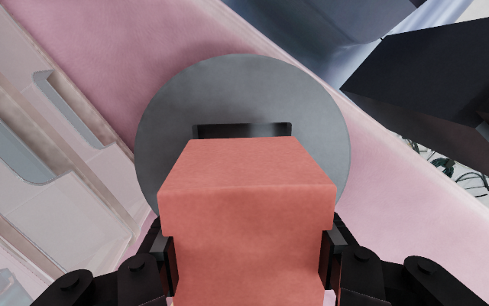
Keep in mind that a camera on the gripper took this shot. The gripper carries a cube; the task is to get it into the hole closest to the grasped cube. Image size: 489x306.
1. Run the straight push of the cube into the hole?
Yes. It's lined up and straight, so guide it straight in.
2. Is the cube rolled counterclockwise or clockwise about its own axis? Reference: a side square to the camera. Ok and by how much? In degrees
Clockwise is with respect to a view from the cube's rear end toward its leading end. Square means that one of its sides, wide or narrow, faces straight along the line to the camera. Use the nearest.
Clockwise, 2°
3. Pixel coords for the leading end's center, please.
(243, 185)
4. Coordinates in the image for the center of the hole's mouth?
(242, 170)
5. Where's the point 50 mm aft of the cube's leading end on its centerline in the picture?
(246, 232)
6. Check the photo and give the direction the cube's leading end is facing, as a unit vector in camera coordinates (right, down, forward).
[-0.04, -0.34, 0.94]
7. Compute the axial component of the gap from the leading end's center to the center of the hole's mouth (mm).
26.7 mm
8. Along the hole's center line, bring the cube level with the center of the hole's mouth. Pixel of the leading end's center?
(243, 169)
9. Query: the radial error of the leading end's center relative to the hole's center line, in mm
0.4 mm
